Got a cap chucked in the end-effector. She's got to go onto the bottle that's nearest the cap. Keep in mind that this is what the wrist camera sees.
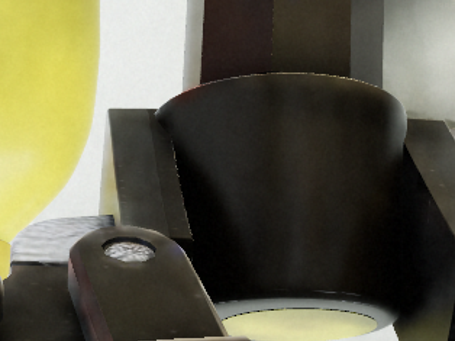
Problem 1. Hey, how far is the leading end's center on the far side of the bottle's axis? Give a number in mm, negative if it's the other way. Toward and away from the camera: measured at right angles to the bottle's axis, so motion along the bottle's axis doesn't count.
-6

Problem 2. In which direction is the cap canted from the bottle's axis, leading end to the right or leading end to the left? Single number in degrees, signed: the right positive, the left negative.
-3.2

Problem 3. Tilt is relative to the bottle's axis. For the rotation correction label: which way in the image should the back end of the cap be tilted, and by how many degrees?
Left, 3.2°

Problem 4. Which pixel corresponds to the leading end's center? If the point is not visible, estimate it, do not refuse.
(277, 120)

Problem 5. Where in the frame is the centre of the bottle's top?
(280, 109)

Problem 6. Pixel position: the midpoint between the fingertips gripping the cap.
(265, 184)

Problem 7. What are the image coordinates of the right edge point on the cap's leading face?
(405, 116)

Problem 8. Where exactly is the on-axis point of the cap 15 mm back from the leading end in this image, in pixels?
(280, 233)

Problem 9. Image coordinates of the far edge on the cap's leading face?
(276, 161)

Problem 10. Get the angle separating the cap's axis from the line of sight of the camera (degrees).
69.3

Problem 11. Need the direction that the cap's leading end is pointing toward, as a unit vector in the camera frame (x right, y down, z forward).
[0.02, -0.96, 0.30]

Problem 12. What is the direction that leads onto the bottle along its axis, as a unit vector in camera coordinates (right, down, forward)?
[0.07, -0.96, 0.28]

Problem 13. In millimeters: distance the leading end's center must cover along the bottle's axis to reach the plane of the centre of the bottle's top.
4 mm

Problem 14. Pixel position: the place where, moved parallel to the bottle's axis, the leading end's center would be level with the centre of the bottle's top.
(278, 91)

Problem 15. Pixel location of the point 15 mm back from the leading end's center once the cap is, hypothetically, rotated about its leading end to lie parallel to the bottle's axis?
(273, 233)

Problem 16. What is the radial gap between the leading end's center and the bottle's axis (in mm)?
6

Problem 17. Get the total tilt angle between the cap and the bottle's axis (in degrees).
3.2
